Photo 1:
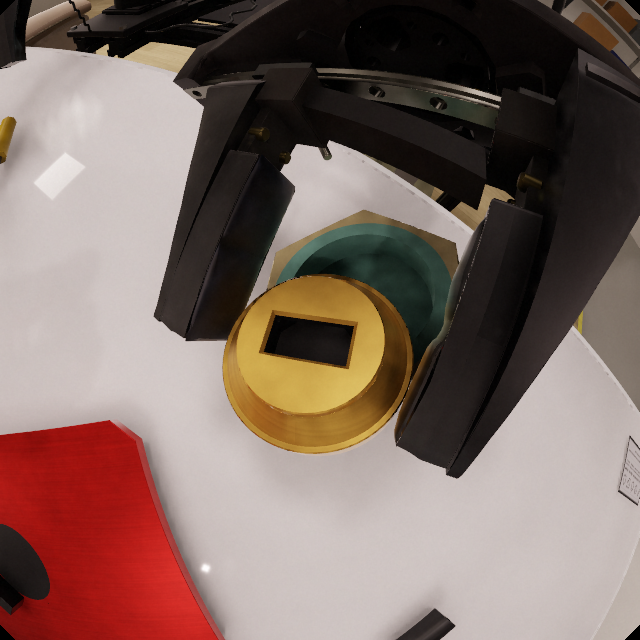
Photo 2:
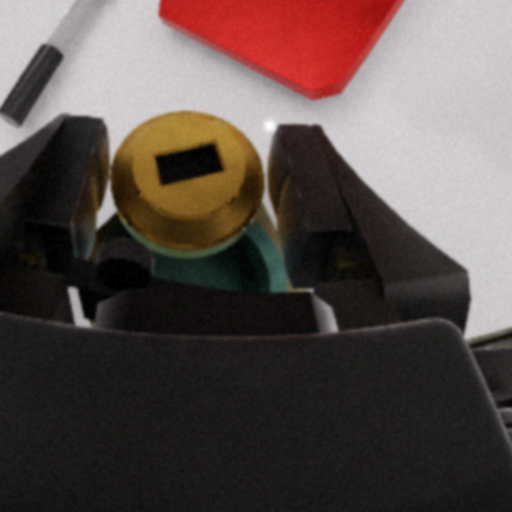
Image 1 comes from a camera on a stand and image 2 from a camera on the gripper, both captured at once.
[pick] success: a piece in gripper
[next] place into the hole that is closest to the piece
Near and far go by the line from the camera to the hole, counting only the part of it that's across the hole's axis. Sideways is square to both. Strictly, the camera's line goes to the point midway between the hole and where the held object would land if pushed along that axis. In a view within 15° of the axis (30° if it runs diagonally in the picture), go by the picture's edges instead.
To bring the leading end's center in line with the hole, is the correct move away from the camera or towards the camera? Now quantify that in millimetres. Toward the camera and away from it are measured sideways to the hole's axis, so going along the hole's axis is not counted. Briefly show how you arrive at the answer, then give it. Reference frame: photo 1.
Photo 1: leading end at x=319, y=367, hole at x=358, y=290
Photo 2: leading end at x=186, y=188, hole at x=193, y=281
Let g be the gap along the axis, d the offset away from photo 1's camera, and s the offset to the right in photo 1
s ≈ -17.9 mm
In photo 1 it looks -15.5 mm out along the axis: 0.56 g + 0.82 d + 0.15 s = -15.5
In photo 2 it looks -16.3 mm across the axis (right is positive): 0.98 d - 0.19 s = -16.3
Solving: g = 6.6 mm, d = -20.1 mm
Final answer: Away, 20.1 mm

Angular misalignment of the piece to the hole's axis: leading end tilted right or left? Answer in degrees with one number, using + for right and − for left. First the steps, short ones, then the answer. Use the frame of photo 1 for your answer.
Leading end at x=319, y=367
10 mm back along its center line: x=313, y=351
If it were straight, that would be at x=307, y=352
The difference has a component of 5.8 px right
At about 4.62 px/mm, that's 5.8 / 4.62 = 1.3 mm
Its back end leans asin(1.3 / 10) = 7° that way, so its leading end points left
Final answer: -7
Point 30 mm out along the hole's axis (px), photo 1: x=337, y=216
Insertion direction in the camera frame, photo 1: [0.25, 0.45, 0.85]
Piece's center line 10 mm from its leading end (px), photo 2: x=187, y=174
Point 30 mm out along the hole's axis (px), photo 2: x=215, y=247
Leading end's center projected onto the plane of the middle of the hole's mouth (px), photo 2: x=183, y=197
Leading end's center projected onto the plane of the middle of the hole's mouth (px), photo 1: x=325, y=375

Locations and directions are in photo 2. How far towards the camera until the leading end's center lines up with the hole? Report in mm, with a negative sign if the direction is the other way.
+23.8

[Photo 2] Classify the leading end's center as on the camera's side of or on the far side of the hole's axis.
Far side

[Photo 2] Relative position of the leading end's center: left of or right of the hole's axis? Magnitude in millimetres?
Left, 12.6 mm

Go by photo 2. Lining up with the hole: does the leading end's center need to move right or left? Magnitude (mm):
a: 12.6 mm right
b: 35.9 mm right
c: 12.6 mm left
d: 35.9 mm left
a
